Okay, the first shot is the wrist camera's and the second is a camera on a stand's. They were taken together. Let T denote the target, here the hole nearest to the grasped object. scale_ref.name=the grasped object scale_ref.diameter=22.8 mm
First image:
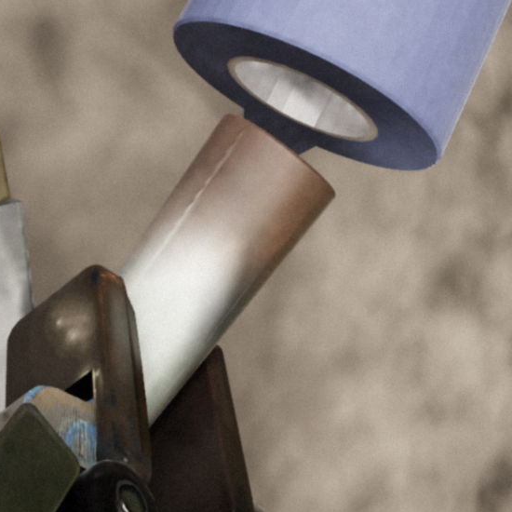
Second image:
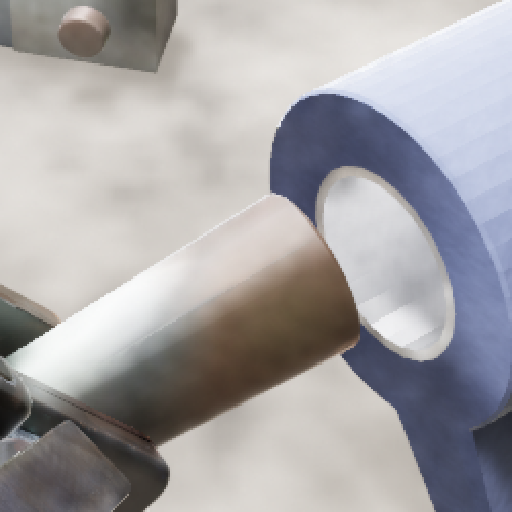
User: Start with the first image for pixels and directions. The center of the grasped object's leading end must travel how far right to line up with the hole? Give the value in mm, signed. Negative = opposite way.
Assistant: -0.9
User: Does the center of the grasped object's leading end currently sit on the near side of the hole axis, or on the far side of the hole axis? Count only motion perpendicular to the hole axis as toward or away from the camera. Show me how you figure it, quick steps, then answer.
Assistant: The first image: leading end at (281, 153), hole at (301, 100)
The second image: leading end at (313, 268), hole at (382, 264)
Let g be the gap along the axis, d the offset away from the first image's camera, and s the offset to the right in the first image
s ≈ 0.9 mm
In the first image it looks 9.3 mm out along the axis: 0.96 g + 0.28 d = 9.3
In the second image it looks -3.7 mm across the axis (down is positive): 0.95 d + 0.32 s = -3.7
Solving: g = 10.9 mm, d = -4.2 mm
Answer: Near side
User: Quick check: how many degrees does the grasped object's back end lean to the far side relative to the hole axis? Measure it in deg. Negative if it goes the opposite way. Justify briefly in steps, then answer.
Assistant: If it were straight, the grasped object would be seen about 77° from end-on
It's seen about 83° from end-on
Its back end leans 83 - 77 = 6° to the far side, so its leading end points to the near side
Answer: 6
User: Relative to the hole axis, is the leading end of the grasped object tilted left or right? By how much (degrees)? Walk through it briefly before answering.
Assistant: Leading end at (281, 153)
30 mm back along its center line: (169, 302)
If it were straight, that would be at (197, 320)
The difference has a component of 33.9 px left
At about 6.34 px/mm, that's 33.9 / 6.34 = 5.3 mm
Its back end leans asin(5.3 / 30) = 10° that way, so its leading end points right
Answer: Right, 10 degrees
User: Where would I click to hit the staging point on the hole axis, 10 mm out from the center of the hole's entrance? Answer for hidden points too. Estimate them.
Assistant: (275, 151)
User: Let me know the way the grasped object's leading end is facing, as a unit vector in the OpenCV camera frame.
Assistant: [0.60, -0.78, 0.15]
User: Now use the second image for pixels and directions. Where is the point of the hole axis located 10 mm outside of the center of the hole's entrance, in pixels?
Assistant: (325, 294)
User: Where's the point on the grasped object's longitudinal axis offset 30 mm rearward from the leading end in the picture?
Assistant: (118, 380)
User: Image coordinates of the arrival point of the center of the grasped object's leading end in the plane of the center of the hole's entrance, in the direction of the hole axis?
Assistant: (376, 235)
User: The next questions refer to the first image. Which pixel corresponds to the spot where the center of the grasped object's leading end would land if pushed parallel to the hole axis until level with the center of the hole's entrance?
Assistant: (309, 96)
